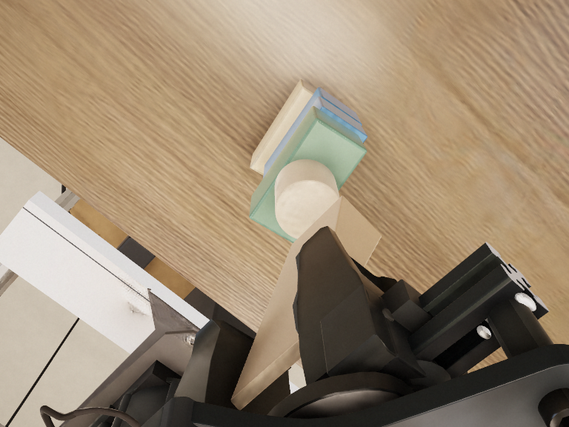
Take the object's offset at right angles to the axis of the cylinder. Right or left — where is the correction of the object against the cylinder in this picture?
Left
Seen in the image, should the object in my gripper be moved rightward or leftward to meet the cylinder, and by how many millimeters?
Leftward, 8.2 mm
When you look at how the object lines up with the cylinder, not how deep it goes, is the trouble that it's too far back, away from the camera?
No
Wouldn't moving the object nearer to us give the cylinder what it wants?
No
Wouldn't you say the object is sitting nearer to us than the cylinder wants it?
Yes
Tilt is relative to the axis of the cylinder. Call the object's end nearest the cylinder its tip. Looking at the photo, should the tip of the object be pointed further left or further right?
It should be pointed further left.
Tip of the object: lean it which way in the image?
Left
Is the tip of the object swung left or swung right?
It's swung right.
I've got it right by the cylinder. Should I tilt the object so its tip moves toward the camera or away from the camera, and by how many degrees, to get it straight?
Tip toward the camera, 10°
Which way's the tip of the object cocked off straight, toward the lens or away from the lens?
Away
